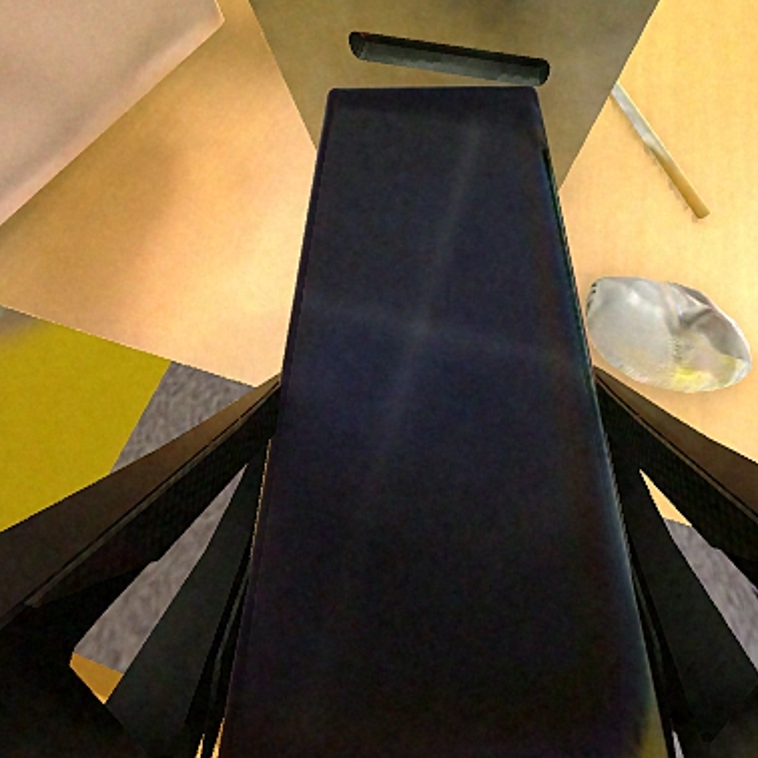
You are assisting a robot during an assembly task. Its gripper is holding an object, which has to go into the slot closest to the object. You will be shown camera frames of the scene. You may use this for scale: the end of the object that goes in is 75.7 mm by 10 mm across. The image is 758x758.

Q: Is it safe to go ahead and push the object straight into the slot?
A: No. Swing the object's back end 11 degrees to the left and 4 degrees further from the camera, pivoting on its leading end. Shift the object 2.1 mm to the right and 1.0 mm nearer to the camera. Then push it straight in.
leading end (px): [433, 92]
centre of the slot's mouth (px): [448, 59]
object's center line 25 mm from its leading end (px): [434, 145]
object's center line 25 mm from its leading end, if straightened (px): [418, 145]
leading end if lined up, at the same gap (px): [439, 92]
